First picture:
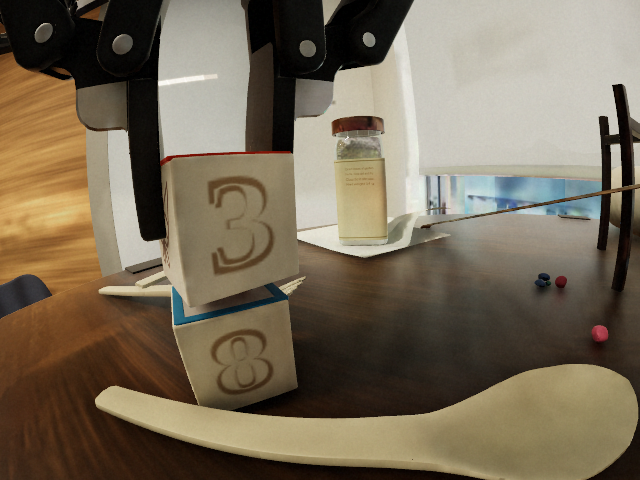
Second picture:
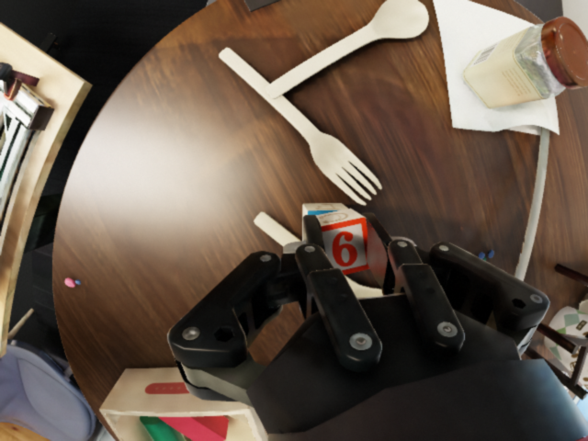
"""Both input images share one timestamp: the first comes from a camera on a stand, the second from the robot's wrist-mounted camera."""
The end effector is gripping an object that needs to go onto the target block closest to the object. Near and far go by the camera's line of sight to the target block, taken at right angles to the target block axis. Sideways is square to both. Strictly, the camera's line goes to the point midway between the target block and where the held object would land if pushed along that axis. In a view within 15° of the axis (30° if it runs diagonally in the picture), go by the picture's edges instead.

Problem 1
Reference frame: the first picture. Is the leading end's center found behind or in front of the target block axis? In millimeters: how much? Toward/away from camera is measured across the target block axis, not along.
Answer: in front, 0.8 mm

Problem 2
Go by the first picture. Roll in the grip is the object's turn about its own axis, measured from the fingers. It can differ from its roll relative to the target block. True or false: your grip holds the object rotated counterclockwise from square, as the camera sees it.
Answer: True

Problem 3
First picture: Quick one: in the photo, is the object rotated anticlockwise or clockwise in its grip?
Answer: It's rotated anticlockwise in its grip.

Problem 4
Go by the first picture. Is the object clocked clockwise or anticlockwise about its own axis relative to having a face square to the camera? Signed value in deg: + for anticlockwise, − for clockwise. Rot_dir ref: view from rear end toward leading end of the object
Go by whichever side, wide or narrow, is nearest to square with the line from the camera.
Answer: 19

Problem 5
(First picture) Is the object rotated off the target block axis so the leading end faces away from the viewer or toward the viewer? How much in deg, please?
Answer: away, 1°

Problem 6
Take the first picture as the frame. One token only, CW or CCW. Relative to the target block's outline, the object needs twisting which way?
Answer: CW

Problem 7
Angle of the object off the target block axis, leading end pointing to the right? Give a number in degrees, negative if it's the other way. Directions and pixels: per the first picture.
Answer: 0

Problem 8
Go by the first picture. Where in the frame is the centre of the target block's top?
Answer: (222, 291)

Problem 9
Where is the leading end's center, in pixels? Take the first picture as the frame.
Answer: (225, 275)

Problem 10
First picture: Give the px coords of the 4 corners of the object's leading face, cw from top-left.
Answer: (164, 274), (247, 253), (300, 274), (189, 310)

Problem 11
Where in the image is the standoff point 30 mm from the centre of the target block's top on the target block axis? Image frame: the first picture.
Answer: (206, 179)

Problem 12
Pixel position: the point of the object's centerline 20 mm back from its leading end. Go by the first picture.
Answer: (214, 199)

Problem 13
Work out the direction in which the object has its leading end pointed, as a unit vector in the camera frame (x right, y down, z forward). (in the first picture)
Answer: [0.06, 0.97, 0.23]

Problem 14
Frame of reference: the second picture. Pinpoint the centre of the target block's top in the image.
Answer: (329, 232)

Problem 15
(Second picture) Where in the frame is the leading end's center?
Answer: (332, 235)

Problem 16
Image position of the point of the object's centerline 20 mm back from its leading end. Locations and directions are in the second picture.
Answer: (338, 244)

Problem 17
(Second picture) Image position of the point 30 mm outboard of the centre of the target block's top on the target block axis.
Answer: (338, 244)

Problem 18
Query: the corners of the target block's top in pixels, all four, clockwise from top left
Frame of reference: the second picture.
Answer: (306, 210), (352, 209), (351, 252), (306, 254)

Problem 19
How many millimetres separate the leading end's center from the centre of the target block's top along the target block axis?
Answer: 4.5 mm

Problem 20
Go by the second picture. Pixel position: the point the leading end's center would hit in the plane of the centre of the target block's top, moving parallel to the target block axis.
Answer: (331, 233)

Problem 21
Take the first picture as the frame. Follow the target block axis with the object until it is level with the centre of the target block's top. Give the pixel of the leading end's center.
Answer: (227, 291)
